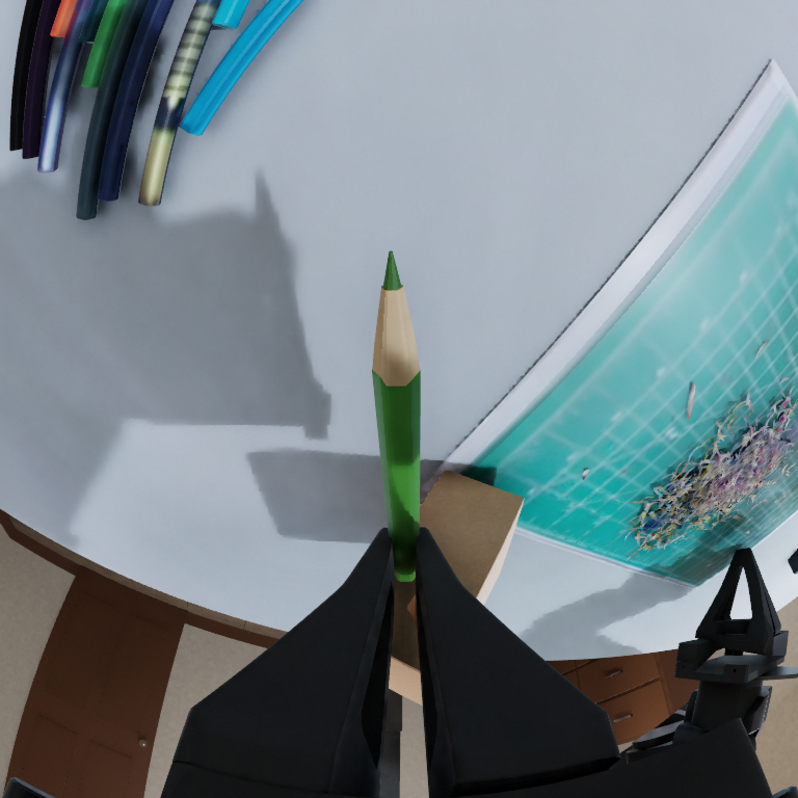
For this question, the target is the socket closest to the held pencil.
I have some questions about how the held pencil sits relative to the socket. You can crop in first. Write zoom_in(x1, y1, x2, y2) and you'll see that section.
zoom_in(300, 510, 470, 680)
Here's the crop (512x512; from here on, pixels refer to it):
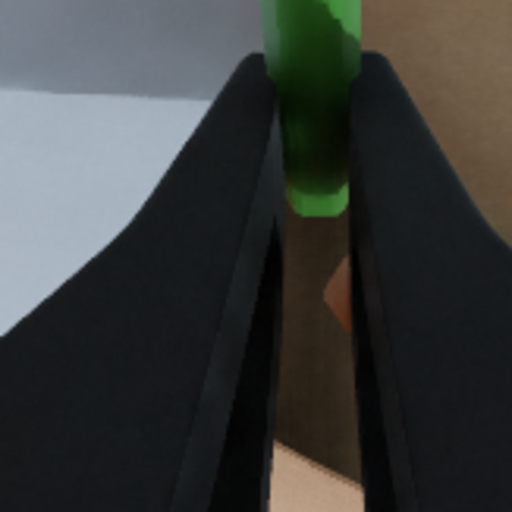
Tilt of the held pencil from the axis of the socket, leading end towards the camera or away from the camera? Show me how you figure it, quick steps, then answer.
If it were straight, the held pencil would be seen about 28° from end-on
It's seen about 25° from end-on
Its rear end leans 28 - 25 = 3° towards the camera, so its leading end points away from the camera
Final answer: away
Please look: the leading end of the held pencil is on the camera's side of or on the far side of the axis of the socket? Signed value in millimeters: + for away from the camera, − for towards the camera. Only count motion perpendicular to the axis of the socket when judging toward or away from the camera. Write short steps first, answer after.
Leading end at (318,186), socket at (377,293)
Gap along the axis ≈ 9.1 mm
Pushed straight in, it lands at (320,225)
Its miss has a component of 68.1 px away from the camera
Scale that way ≈ 8.3 px/mm
Offset = 68.1 / 8.3 = 8.2 mm
Final answer: +8.2
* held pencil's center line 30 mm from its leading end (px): (311,33)
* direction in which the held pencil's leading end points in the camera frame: [0.03, 0.76, 0.65]
